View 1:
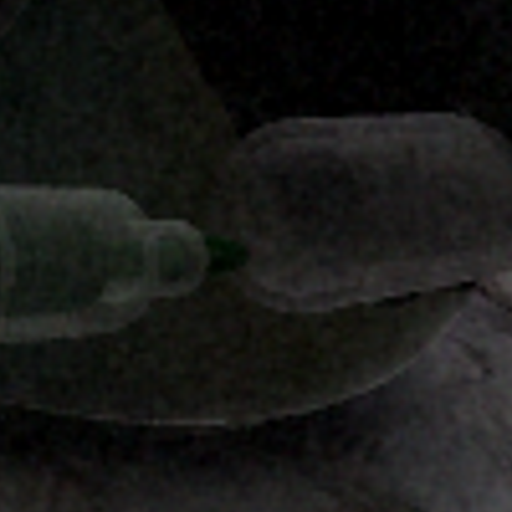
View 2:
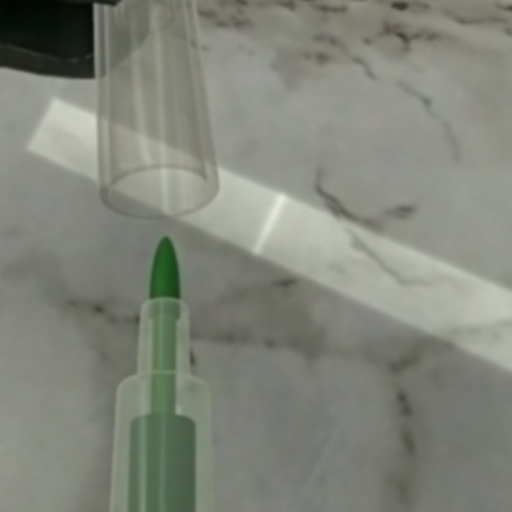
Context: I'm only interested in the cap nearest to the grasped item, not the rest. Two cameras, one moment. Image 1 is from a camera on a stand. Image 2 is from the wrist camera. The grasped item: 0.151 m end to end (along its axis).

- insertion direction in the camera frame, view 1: [0.53, -0.13, 0.84]
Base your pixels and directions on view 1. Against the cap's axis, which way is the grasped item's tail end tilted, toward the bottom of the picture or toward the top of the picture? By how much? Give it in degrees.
3° up
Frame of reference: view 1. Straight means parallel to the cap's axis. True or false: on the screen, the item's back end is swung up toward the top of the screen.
True
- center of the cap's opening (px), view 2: (159, 193)
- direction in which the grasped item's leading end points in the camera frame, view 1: [0.60, -0.08, 0.80]
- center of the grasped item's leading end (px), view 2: (165, 236)
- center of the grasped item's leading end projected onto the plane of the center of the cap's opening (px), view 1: (274, 251)
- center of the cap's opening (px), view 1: (294, 216)
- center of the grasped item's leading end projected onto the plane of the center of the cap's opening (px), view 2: (163, 204)
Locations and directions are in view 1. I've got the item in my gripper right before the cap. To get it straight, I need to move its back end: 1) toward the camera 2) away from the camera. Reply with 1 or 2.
1
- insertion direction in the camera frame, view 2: [-0.09, -0.83, 0.55]
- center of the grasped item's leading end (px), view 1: (246, 255)
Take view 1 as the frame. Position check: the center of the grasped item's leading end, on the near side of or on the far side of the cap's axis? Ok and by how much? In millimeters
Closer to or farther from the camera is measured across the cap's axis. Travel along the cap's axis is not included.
1.5 mm to the far side
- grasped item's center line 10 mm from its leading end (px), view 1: (138, 259)
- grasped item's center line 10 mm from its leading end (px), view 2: (164, 349)
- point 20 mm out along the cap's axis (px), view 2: (178, 425)
